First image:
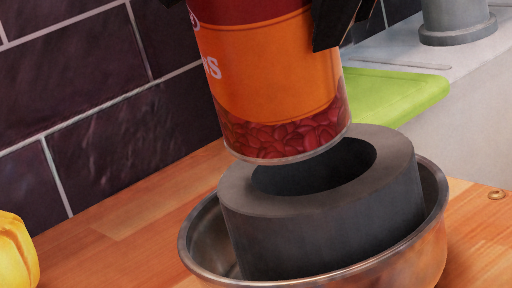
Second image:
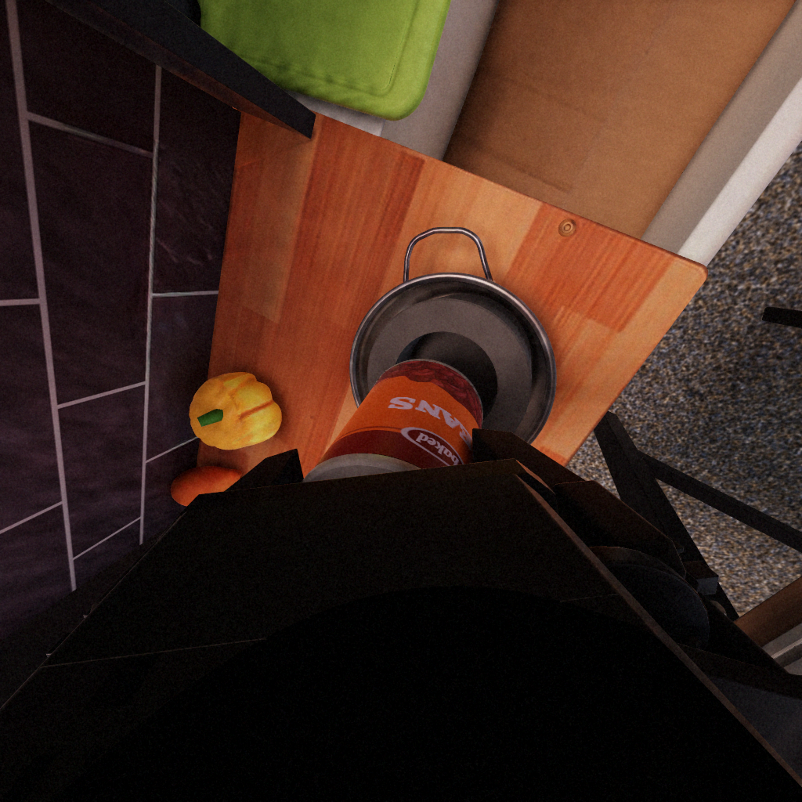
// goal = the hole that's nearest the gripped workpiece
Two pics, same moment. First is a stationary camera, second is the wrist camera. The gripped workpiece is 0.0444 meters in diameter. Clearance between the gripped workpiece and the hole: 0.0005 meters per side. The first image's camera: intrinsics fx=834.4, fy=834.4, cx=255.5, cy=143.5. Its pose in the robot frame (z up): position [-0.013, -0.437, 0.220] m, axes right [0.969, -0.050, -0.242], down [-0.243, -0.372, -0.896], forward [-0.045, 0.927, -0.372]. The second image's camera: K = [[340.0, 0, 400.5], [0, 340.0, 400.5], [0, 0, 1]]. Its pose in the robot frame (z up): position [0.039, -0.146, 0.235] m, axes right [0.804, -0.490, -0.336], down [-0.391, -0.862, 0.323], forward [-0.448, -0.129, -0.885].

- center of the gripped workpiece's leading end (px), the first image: [287, 128]
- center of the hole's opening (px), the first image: [313, 164]
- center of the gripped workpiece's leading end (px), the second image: [424, 412]
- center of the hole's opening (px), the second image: [442, 385]
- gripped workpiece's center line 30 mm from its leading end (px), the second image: [407, 457]
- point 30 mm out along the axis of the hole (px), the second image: [422, 409]
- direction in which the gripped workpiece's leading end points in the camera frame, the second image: [0.24, -0.45, 0.86]
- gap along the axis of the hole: 17 mm
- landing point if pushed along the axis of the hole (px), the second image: [435, 398]
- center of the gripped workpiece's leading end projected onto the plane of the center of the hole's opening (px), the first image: [298, 173]

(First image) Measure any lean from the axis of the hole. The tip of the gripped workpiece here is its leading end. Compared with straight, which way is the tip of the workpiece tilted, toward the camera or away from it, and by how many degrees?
Away from the camera, 9°

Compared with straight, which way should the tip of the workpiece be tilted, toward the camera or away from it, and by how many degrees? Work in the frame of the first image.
Toward the camera, 9°

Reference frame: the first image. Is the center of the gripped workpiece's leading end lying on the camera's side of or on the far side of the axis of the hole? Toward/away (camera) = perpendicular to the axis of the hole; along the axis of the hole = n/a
camera's side

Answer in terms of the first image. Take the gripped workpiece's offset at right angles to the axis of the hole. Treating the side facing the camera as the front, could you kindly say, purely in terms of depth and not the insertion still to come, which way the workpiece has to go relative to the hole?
Toward the back

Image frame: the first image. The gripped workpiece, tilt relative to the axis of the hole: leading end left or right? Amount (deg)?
left, 1°

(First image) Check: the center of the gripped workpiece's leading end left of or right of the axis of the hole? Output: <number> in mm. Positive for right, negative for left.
-6

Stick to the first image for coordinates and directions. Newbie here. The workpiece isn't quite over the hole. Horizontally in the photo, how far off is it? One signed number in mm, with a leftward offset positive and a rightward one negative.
+6 mm

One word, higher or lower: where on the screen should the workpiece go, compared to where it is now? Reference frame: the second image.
higher

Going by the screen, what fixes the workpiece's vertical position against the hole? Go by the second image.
Bring it higher
